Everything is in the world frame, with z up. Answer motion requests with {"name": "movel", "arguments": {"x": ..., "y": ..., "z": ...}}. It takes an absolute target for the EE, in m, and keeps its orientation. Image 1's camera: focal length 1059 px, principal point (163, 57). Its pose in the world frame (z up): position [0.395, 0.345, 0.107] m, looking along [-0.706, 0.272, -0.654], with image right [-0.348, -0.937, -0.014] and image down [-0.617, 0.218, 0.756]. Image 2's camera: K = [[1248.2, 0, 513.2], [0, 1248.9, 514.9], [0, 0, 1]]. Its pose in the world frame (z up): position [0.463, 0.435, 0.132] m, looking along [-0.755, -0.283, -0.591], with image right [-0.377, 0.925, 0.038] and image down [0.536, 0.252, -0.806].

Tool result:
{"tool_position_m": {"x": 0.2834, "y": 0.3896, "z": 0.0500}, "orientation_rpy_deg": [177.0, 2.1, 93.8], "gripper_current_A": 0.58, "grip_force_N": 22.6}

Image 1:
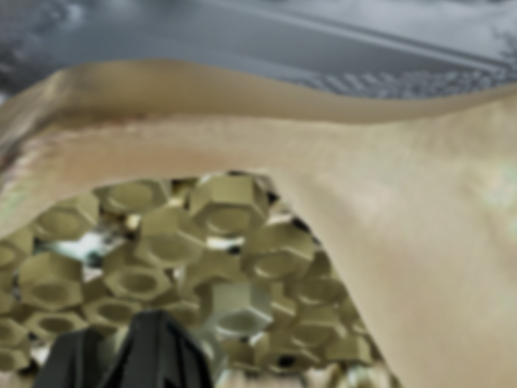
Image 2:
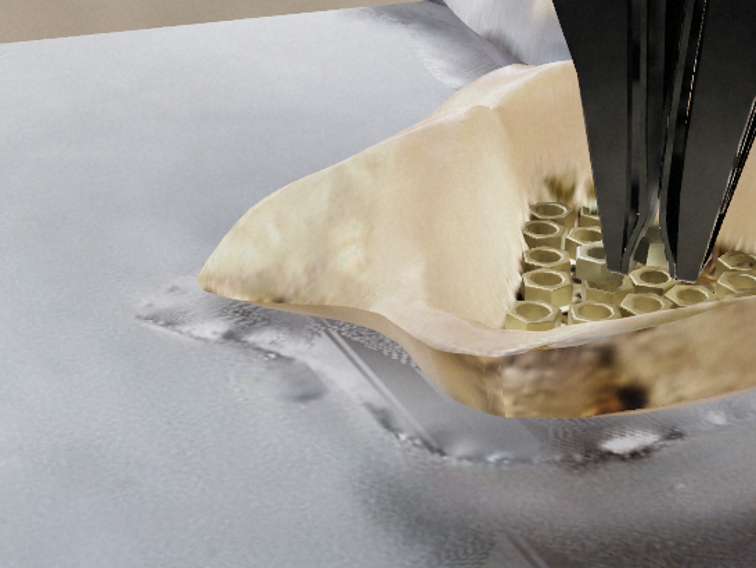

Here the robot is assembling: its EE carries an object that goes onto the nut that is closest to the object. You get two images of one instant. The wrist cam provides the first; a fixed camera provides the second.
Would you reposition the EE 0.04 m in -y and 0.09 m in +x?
{"name": "movel", "arguments": {"x": 0.3734, "y": 0.3496, "z": 0.0500}}
